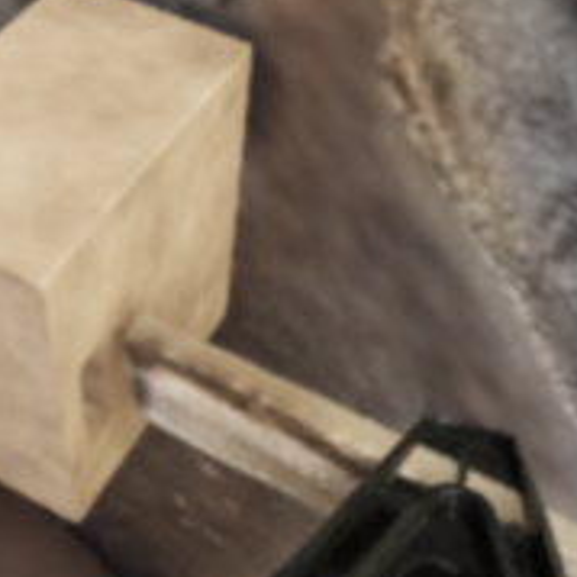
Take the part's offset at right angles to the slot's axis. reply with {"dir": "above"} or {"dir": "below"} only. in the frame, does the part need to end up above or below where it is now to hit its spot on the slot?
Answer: {"dir": "below"}

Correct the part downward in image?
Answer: Yes

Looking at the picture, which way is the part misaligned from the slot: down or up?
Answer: Up

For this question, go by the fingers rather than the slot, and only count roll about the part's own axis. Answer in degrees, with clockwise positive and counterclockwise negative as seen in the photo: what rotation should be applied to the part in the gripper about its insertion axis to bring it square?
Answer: +6.0°

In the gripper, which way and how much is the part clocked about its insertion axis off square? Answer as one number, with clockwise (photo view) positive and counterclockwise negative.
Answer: -6.0°

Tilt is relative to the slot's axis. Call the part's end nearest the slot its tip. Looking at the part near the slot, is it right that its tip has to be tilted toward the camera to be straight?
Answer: Yes

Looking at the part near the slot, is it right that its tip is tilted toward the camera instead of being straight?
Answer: No
